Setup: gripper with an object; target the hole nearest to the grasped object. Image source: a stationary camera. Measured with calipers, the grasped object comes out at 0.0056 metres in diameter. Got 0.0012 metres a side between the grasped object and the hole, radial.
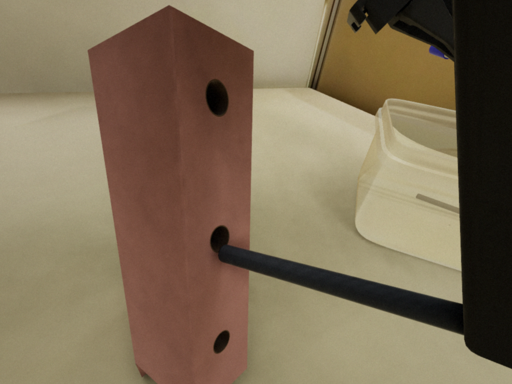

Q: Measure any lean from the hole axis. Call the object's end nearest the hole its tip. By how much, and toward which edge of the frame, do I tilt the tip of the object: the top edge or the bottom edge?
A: 1.9° toward the top edge

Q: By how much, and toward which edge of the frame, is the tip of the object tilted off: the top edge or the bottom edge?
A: 1.9° toward the bottom edge

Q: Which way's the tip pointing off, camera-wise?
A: Toward the camera.

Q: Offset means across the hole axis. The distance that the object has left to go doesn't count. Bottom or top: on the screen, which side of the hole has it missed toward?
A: bottom

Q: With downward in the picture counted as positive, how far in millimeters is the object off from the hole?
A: +4 mm
